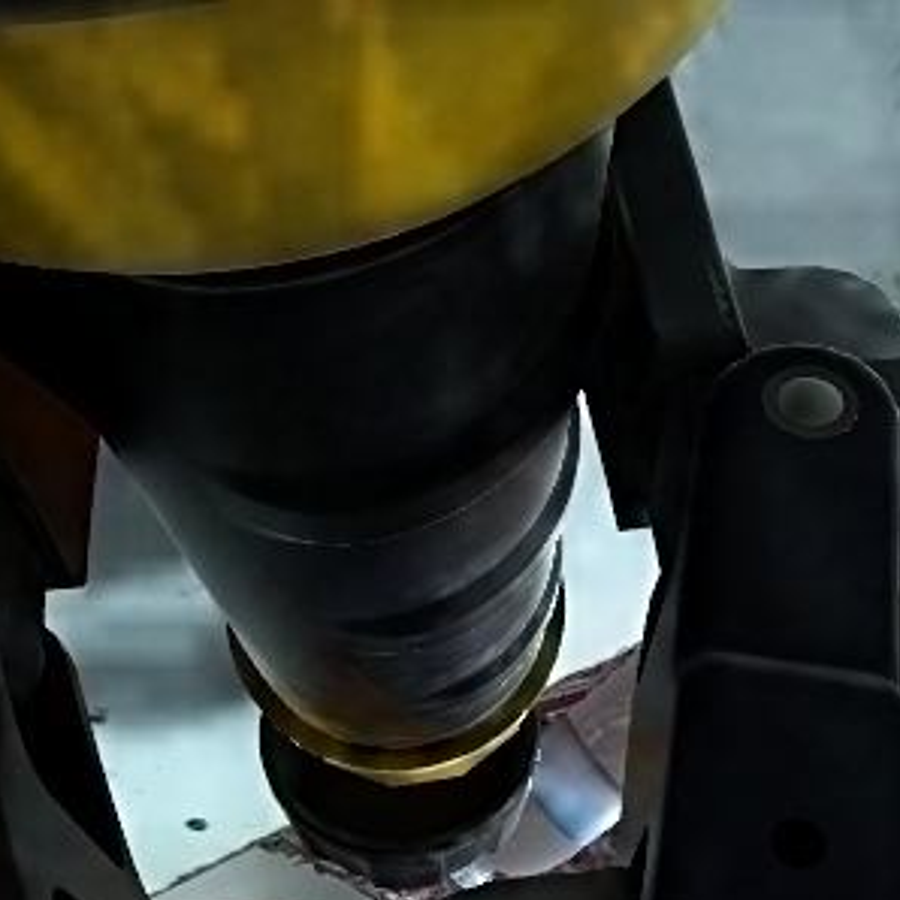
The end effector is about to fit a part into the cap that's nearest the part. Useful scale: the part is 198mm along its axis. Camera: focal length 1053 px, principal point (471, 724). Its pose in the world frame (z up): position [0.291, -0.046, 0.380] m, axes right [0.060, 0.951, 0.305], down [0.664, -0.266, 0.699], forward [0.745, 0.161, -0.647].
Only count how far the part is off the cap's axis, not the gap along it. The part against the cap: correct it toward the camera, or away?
toward the camera
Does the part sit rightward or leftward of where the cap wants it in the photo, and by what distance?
Rightward, 2 mm
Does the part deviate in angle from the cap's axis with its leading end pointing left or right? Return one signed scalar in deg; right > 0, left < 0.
3
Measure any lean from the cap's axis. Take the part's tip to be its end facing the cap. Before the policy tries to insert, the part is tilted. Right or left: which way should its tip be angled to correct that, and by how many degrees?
Left, 3 degrees
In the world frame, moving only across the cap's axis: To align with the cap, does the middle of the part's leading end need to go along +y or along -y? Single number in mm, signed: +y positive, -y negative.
-3
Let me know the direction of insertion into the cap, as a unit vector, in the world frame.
[0.98, 0.00, -0.21]
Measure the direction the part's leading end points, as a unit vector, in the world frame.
[0.88, 0.11, -0.47]
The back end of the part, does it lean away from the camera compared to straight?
No
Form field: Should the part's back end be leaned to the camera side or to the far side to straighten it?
The back end should be leaned 17° to the far side.
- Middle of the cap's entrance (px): (400, 723)
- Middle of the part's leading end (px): (407, 654)
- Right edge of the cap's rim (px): (528, 711)
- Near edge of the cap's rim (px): (411, 841)
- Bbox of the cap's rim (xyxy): [271, 620, 525, 839]
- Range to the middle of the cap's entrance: 19.5 cm
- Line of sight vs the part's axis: 17°
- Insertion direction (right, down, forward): [-0.01, 0.50, 0.86]
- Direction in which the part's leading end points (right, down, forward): [0.01, 0.22, 0.97]
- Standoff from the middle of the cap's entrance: 18 mm
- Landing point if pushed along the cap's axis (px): (411, 708)
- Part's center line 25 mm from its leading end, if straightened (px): (399, 561)
